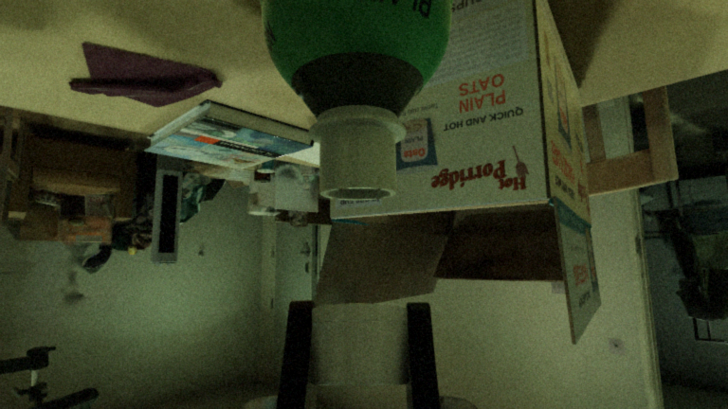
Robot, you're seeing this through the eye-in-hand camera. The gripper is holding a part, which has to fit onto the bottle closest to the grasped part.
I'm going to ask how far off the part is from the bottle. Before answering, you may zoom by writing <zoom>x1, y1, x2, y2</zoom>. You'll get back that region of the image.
<zoom>200, 149, 460, 409</zoom>
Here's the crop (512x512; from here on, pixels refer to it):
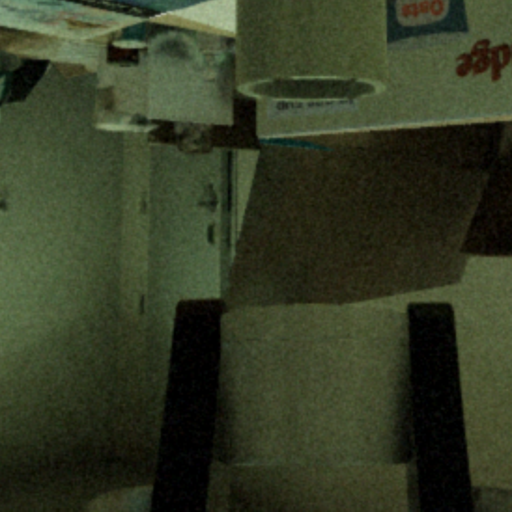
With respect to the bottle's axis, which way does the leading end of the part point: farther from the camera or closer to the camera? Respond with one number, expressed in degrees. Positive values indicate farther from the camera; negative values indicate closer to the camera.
16
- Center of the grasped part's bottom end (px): (315, 319)
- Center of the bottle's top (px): (311, 90)
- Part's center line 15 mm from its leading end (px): (315, 420)
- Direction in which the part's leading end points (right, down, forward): [0.00, -0.92, 0.40]
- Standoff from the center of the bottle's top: 37.2 mm
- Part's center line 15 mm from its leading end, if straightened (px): (316, 417)
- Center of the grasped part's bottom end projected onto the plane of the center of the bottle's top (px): (313, 90)
